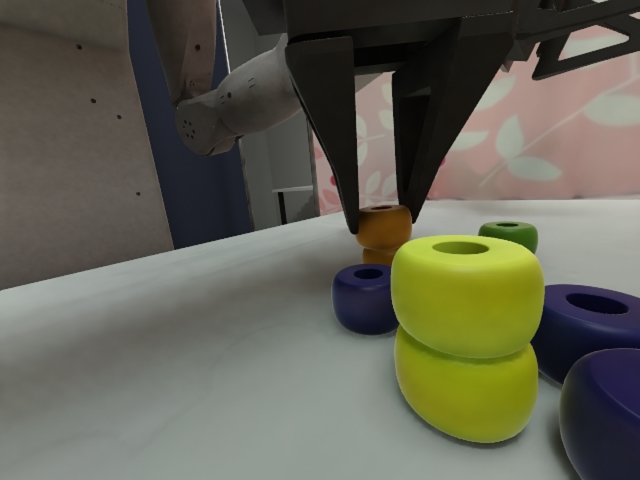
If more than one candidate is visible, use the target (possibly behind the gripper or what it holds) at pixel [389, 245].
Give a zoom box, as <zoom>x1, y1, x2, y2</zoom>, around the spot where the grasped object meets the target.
<zoom>320, 170, 450, 300</zoom>
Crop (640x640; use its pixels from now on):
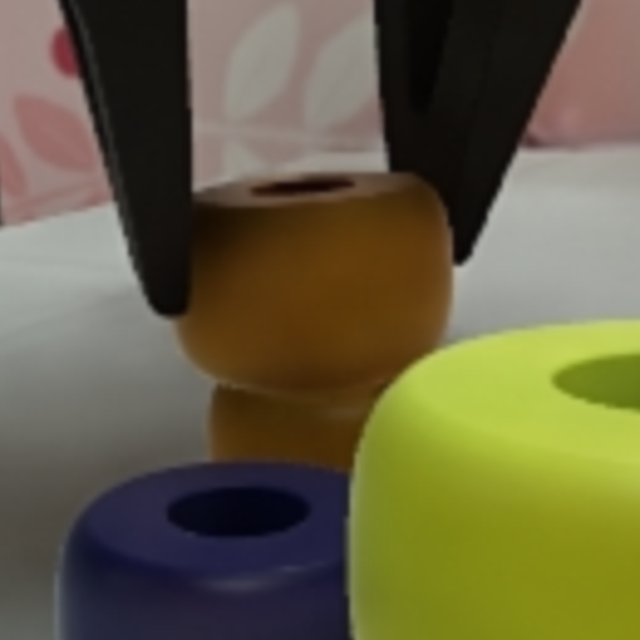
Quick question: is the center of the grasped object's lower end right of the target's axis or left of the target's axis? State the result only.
Left
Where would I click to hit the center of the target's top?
(342, 369)
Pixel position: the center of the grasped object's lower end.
(310, 361)
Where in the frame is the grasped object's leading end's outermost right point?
(439, 356)
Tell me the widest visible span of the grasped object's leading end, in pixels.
253
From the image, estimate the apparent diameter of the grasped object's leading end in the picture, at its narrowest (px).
66
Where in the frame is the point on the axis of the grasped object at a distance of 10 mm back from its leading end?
(305, 268)
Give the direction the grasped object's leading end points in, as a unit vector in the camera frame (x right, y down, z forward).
[0.11, 0.97, 0.24]
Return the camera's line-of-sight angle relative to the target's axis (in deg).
75
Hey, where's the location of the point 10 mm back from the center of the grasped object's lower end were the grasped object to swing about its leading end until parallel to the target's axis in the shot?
(306, 268)
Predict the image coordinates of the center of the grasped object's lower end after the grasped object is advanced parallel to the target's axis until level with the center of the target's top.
(310, 363)
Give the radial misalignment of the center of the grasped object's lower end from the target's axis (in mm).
4.2
